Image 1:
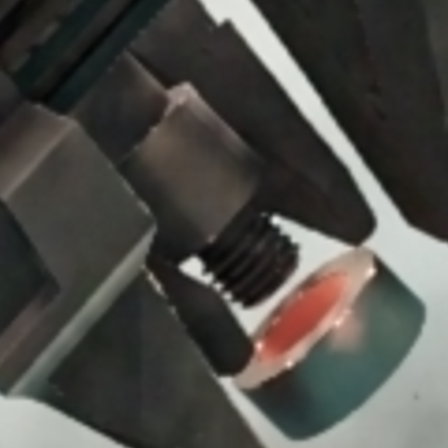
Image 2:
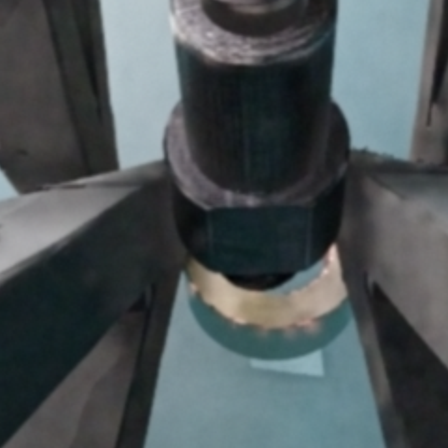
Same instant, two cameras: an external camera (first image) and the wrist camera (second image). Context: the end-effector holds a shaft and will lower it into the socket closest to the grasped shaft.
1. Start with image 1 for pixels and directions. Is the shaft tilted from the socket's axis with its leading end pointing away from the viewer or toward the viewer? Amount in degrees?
2.3° toward

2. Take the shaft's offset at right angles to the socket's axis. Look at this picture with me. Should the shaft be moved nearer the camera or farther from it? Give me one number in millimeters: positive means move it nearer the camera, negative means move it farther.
+5 mm
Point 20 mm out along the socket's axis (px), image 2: (277, 156)

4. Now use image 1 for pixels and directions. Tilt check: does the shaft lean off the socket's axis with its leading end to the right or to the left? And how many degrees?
0.0°
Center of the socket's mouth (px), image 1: (302, 316)
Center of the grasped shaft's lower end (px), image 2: (257, 254)
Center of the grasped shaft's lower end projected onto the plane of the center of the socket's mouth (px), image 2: (257, 271)
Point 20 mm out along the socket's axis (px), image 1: (194, 208)
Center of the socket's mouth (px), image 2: (274, 243)
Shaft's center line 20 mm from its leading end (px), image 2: (255, 170)
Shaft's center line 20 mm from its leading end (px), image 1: (168, 174)
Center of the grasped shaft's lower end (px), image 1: (276, 282)
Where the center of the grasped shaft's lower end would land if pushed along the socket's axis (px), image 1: (299, 305)

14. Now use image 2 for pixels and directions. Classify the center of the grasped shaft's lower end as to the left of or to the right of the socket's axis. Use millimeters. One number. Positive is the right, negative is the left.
-2

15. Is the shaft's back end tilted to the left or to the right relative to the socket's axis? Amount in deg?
0.7° left
